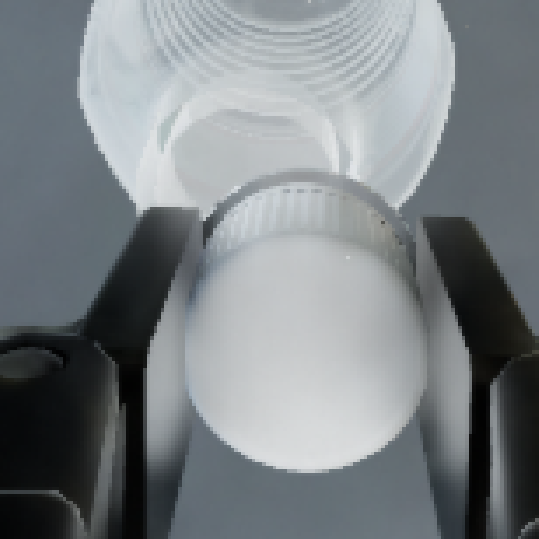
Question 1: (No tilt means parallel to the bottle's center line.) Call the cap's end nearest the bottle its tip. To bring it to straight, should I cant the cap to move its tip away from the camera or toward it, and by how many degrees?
Tip toward the camera, 4°
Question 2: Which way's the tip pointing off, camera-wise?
Away from the camera.
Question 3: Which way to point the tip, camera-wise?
Toward the camera.
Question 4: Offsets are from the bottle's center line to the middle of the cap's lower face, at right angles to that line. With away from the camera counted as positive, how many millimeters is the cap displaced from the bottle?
7.6 mm
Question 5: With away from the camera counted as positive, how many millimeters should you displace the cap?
-7.6 mm
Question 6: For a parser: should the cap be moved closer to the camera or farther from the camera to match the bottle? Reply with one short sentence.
It should be moved closer to the camera.
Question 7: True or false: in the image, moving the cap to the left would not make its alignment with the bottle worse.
True
